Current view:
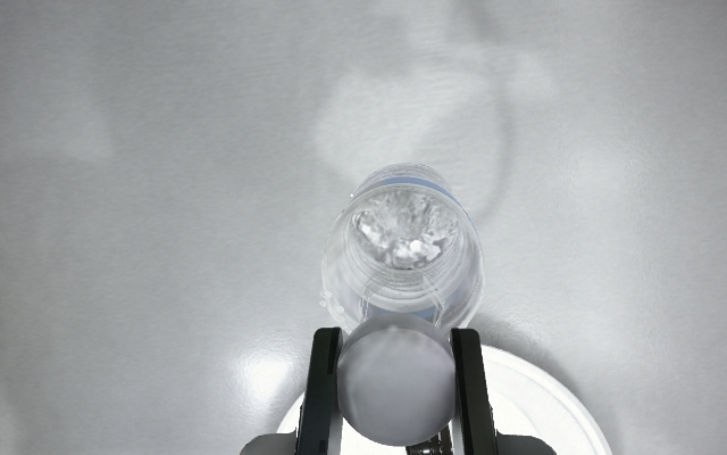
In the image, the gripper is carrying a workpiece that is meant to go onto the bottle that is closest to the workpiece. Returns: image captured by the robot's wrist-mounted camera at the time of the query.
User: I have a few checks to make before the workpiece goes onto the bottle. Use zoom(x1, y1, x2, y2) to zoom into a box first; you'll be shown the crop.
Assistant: zoom(280, 195, 540, 455)
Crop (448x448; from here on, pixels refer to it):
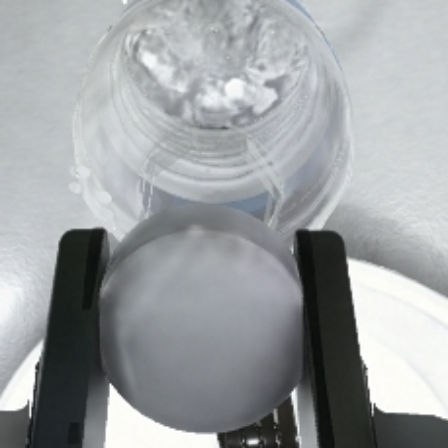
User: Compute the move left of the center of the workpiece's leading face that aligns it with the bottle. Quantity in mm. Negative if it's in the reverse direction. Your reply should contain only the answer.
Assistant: -0.3
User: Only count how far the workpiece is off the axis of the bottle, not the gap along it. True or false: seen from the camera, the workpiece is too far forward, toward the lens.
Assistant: False
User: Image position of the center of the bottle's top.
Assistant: (208, 211)
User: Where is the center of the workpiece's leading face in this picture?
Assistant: (203, 298)
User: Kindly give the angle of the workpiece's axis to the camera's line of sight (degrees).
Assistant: 23°
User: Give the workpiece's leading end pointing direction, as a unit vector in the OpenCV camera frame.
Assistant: [0.07, -0.16, 0.98]
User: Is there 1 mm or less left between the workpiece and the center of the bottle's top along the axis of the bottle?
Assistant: no
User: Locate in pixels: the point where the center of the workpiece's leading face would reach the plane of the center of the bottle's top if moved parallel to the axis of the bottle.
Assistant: (205, 250)
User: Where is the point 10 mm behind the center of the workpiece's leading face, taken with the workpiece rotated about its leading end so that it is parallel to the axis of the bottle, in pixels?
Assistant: (201, 329)
